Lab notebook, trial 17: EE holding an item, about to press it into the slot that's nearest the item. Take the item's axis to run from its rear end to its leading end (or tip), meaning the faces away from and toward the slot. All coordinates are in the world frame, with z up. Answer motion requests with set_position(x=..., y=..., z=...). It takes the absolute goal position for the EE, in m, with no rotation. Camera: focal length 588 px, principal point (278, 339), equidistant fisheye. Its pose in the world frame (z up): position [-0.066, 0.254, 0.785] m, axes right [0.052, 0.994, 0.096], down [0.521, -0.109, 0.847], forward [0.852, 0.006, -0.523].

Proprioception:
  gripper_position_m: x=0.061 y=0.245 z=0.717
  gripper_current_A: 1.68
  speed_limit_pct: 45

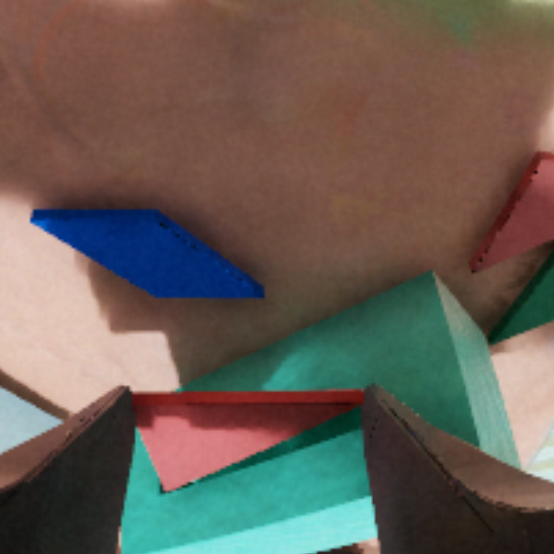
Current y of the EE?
0.245
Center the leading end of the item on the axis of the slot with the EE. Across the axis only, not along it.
set_position(x=0.062, y=0.243, z=0.715)
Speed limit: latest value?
45%
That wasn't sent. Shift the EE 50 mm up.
set_position(x=0.061, y=0.245, z=0.767)
